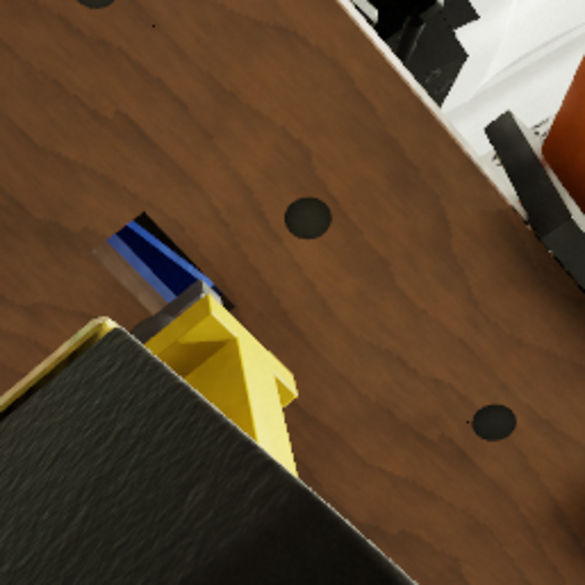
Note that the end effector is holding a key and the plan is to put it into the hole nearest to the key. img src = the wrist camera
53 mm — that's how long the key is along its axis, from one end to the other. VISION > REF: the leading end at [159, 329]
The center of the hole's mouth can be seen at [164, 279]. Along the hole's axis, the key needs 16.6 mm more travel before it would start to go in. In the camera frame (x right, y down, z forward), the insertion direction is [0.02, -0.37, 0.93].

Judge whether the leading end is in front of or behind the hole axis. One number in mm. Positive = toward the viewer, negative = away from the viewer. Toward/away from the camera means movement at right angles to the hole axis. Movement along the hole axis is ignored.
2.8

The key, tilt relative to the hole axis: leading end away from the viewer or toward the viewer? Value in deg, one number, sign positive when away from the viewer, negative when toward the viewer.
1.9

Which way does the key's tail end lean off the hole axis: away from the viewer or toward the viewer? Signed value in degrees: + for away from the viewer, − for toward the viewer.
-1.9

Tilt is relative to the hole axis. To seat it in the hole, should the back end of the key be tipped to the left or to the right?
left

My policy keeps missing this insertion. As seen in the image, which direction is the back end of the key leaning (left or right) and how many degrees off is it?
Right, 7.1 degrees

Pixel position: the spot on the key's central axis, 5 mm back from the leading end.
[161, 352]

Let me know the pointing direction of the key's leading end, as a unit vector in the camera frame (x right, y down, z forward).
[-0.11, -0.36, 0.93]

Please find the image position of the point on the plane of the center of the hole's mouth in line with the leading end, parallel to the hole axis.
[170, 260]
